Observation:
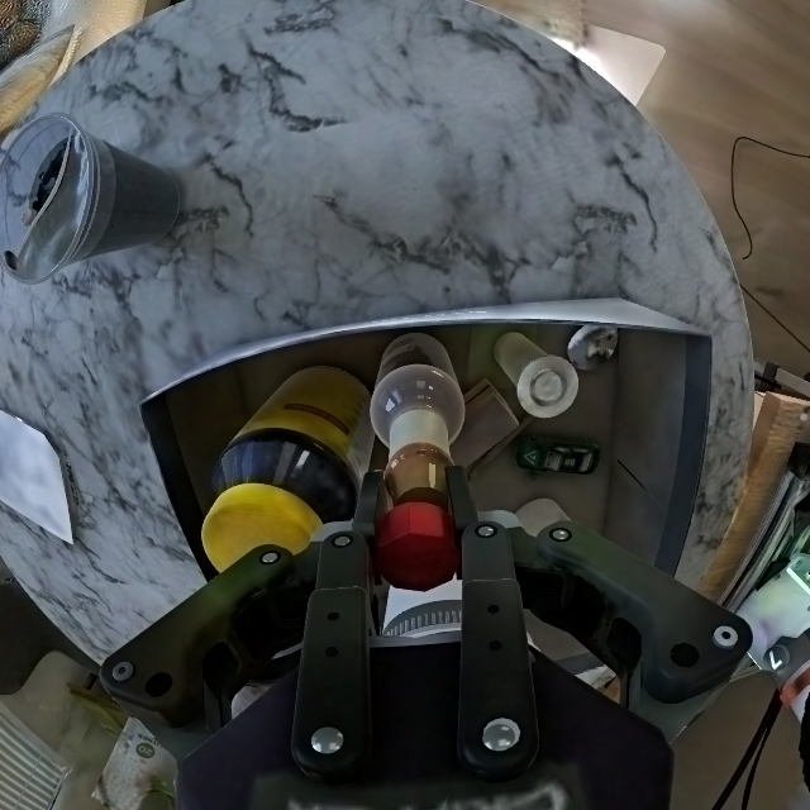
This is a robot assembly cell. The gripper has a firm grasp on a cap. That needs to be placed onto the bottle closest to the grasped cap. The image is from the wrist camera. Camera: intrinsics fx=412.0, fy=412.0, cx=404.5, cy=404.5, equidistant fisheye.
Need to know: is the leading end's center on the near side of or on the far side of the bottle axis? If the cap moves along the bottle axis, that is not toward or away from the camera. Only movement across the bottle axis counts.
Far side

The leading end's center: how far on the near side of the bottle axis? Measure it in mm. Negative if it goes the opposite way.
-2
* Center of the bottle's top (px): (422, 510)
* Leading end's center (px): (416, 532)
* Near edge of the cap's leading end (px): (415, 501)
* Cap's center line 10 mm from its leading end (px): (417, 554)
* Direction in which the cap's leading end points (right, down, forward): [0.01, -0.37, 0.93]
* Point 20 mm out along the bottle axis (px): (423, 551)
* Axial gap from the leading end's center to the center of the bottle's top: 8 mm
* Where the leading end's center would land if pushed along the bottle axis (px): (416, 516)
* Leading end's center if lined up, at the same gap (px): (422, 525)
